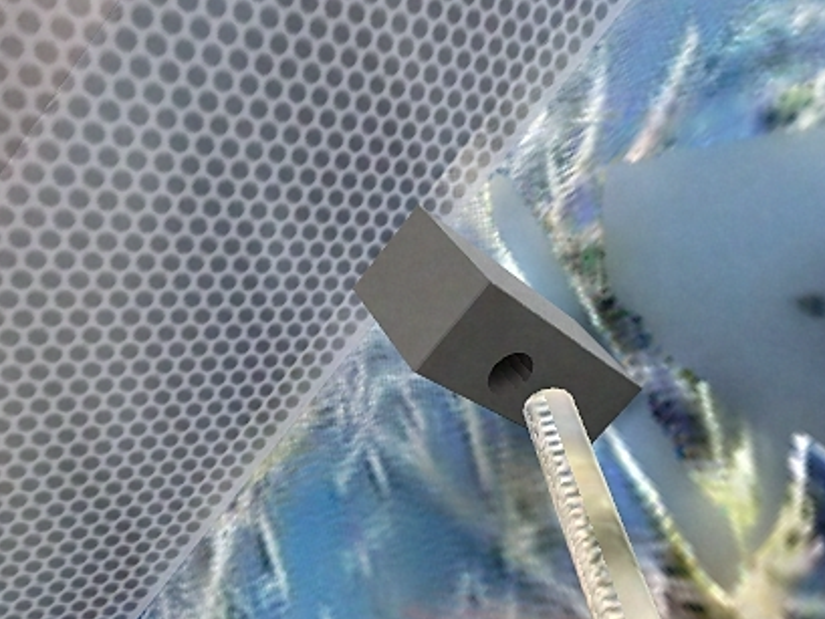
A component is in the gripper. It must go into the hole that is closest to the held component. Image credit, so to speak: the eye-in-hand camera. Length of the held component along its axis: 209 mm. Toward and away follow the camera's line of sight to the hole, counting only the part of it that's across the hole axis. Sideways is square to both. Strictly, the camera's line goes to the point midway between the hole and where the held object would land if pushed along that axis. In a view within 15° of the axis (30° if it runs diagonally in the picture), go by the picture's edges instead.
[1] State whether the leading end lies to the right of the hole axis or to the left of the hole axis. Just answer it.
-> Right

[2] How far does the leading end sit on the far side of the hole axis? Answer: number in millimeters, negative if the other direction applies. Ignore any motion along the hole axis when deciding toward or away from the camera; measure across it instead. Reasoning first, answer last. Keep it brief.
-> Leading end at [548, 406], hole at [510, 374]
Gap along the axis ≈ 23.5 mm
Pushed straight in, it lands at [514, 367]
Its miss has a component of 2.2 px nearer to the camera
Scale that way ≈ 1.78 px/mm
Offset = 2.2 / 1.78 = 1.2 mm
=> -1.2
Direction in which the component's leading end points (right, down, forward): [-0.24, -0.72, 0.65]
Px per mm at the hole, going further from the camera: 1.8
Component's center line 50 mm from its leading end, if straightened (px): [631, 503]
